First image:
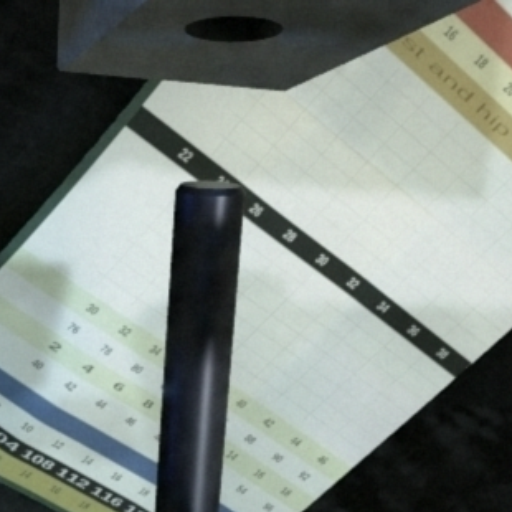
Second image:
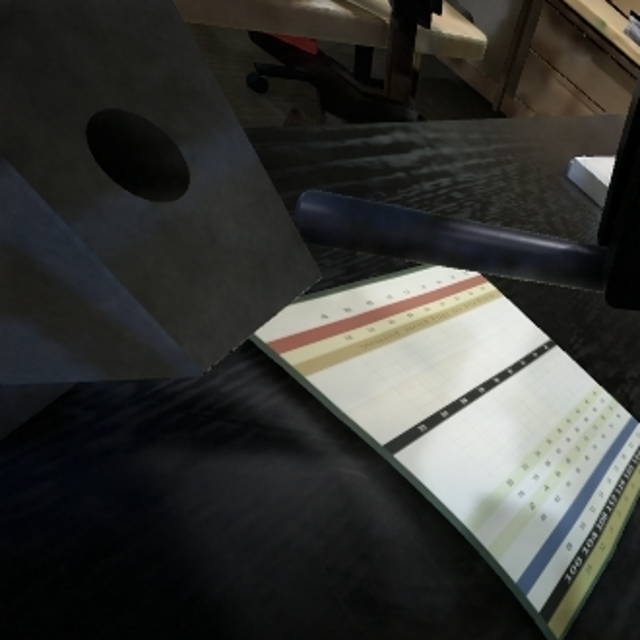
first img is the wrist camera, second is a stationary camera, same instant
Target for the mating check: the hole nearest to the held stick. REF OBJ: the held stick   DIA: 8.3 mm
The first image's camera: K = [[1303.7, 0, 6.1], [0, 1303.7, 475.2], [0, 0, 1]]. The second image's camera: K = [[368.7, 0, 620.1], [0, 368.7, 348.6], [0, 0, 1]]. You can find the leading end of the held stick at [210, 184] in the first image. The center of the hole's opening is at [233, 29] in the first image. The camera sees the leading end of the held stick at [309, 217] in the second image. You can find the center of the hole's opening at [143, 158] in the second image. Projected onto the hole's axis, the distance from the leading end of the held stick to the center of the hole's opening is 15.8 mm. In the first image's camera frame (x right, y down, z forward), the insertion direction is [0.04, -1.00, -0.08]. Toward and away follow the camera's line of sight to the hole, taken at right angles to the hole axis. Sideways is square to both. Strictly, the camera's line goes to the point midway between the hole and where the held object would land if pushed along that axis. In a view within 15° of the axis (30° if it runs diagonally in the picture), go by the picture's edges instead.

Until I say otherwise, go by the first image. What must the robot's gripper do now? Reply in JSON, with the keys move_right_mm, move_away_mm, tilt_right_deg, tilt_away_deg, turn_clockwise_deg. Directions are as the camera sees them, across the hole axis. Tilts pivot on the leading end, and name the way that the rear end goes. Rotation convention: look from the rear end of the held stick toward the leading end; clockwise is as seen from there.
{"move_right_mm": 1.7, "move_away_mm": -8.5, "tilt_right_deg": 1, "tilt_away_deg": -15, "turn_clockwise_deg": 0}
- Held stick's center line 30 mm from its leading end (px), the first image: [193, 425]
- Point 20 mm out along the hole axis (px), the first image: [224, 211]
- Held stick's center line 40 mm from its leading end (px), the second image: [570, 264]
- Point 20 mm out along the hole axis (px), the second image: [302, 156]
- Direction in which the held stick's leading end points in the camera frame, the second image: [-0.96, -0.12, -0.27]
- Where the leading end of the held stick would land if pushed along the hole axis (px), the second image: [198, 219]
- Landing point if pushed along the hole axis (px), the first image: [217, 48]
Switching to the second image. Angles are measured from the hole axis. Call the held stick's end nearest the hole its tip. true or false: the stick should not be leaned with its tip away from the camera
false
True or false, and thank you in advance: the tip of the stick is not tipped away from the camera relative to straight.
True
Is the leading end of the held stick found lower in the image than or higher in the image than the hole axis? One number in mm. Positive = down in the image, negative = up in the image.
8
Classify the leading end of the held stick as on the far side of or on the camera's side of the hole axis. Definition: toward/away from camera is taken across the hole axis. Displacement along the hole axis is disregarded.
Far side
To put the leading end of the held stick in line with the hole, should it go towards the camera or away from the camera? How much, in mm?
Towards, 4 mm
